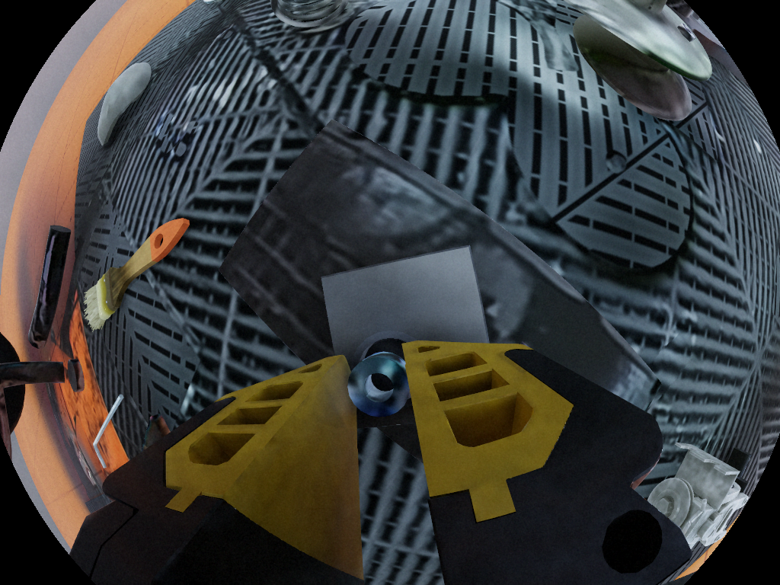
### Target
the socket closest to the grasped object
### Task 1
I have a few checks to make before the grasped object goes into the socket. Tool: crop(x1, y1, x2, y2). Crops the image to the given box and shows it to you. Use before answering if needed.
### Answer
crop(320, 310, 460, 450)
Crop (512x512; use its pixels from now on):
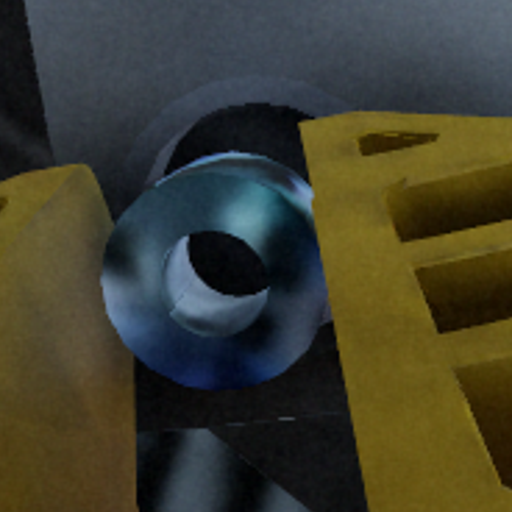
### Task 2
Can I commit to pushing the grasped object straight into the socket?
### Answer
Yes. It's lined up and straight, so push it straight in.
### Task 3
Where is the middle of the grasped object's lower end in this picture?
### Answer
[237, 248]
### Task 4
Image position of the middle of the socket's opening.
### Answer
[259, 224]
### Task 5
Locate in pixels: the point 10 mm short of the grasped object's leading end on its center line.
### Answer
[218, 275]
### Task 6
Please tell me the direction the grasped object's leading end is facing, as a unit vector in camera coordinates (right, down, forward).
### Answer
[0.13, 0.07, 0.99]
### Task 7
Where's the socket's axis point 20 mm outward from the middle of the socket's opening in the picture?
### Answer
[217, 281]
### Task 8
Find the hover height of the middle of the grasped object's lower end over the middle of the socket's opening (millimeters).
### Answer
4.7 mm
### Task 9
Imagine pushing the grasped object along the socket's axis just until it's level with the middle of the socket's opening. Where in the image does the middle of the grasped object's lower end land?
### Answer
[246, 236]
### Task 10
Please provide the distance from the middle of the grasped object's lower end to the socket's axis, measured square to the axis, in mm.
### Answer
1.8 mm
